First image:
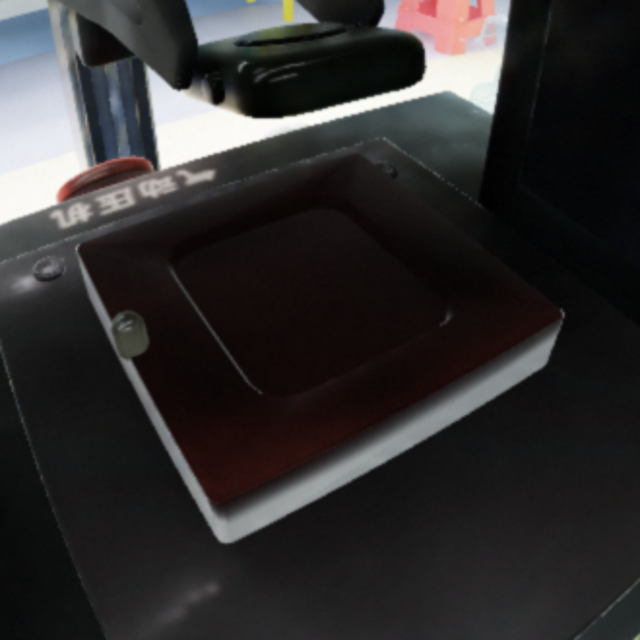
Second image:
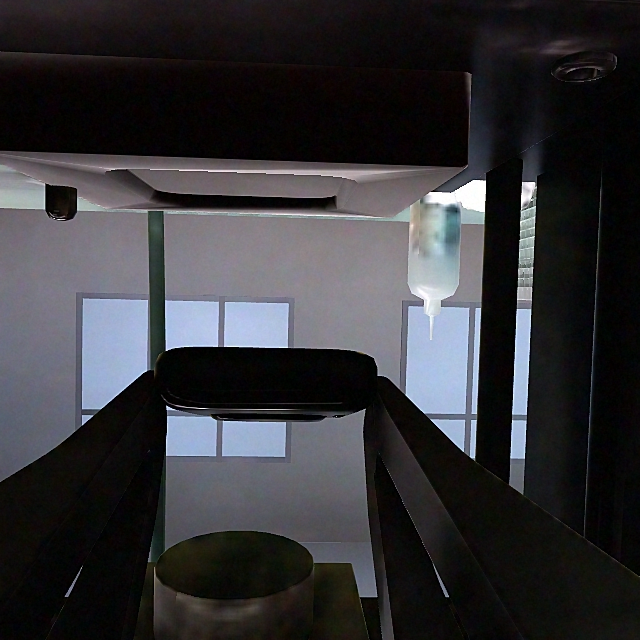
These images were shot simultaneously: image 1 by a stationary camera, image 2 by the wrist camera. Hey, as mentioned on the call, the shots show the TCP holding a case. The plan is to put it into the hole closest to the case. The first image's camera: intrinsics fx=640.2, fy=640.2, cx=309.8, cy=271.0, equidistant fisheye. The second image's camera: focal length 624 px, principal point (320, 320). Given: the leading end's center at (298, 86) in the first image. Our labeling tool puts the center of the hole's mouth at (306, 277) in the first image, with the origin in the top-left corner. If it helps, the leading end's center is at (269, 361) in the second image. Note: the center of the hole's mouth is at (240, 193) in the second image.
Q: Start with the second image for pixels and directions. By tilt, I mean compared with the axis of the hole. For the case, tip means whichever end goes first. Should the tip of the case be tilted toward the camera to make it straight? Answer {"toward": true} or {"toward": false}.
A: {"toward": true}

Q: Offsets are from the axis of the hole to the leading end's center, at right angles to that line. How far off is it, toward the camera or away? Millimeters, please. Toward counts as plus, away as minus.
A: +16.0 mm

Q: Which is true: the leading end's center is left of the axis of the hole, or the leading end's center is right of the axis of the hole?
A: Right

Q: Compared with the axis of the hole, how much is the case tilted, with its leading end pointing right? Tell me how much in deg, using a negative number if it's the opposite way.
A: 1
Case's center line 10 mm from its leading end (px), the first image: (291, 37)
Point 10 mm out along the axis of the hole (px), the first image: (306, 238)
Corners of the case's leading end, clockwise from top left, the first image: (171, 95), (320, 59), (445, 82), (263, 128)
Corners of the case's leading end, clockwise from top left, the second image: (146, 343), (383, 348), (354, 374), (189, 371)
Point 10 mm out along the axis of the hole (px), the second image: (239, 239)
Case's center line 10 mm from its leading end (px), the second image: (268, 413)
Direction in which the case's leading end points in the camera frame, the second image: [0.01, -0.98, 0.18]
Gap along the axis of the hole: 34.9 mm
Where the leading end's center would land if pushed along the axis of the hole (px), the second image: (273, 183)
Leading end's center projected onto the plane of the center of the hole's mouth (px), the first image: (299, 227)
